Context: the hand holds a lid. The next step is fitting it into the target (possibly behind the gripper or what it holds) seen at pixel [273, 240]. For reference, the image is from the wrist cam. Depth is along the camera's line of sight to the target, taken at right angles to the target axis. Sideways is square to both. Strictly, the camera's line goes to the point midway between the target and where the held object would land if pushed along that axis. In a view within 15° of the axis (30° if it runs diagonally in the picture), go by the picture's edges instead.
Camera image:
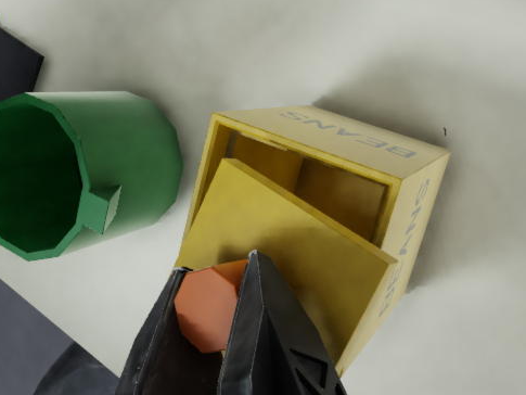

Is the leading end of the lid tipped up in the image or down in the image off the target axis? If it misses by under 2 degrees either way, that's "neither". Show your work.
Leading end at x=272, y=290
20 mm back along its center line: x=223, y=305
If it were straight, that would be at x=229, y=321
The difference has a component of 16.6 px up in the image
At about 5.03 px/mm, that's 16.6 / 5.03 = 3.3 mm
Its rear end leans asin(3.3 / 20) = 9° that way, so its leading end points down in the image
Answer: down
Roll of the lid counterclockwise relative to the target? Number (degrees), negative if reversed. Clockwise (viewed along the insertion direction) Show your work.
Across its leading end, its midline runs from x=204, y=239 to x=352, y=351
Matched to the target, that would run from x=200, y=250 to x=358, y=337
So it's rolled about 8° clockwise
Answer: -8
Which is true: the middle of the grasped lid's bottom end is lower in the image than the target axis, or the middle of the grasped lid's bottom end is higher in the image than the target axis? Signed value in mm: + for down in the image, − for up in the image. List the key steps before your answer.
Leading end at x=272, y=290, target at x=273, y=240
Gap along the axis ≈ 10.0 mm
Pushed straight in, it lands at x=289, y=278
Its miss has a component of 40.9 px down in the image
Scale that way ≈ 4.08 px/mm
Offset = 40.9 / 4.08 = 10.0 mm
Answer: +10.0
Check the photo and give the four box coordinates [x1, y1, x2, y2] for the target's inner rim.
[177, 121, 391, 368]
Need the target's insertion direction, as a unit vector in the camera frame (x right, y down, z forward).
[0.47, -0.07, 0.88]
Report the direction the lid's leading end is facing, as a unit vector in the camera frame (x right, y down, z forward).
[0.53, 0.08, 0.85]
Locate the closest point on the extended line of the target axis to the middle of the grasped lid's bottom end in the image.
x=254, y=250
